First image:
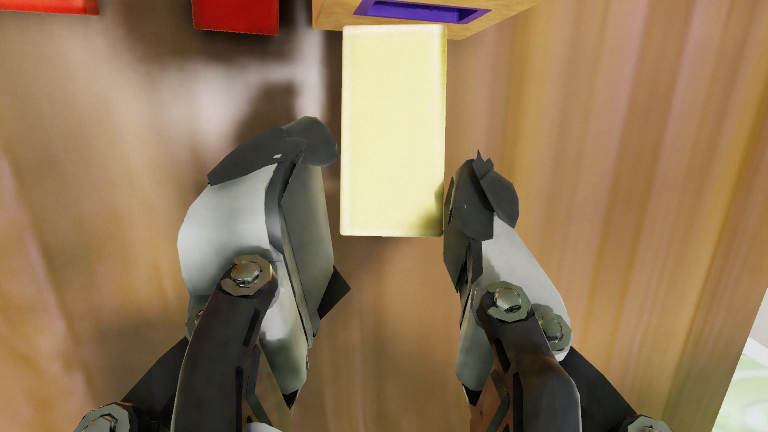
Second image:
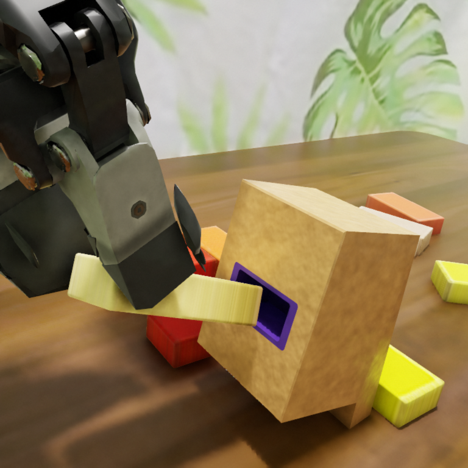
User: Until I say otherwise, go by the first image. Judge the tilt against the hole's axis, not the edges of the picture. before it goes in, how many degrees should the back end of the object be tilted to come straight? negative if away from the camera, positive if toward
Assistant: -9°

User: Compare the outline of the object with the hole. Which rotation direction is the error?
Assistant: Counterclockwise

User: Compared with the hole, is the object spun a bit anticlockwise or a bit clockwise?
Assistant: anticlockwise

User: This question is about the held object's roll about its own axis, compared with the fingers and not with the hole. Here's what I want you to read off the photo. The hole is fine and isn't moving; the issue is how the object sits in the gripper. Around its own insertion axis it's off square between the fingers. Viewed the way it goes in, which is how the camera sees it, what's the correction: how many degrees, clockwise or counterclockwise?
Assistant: 3 degrees clockwise

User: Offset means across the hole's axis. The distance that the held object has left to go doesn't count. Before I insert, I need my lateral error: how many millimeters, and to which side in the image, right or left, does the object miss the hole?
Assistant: 7.1 mm, left

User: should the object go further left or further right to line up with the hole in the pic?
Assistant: further right
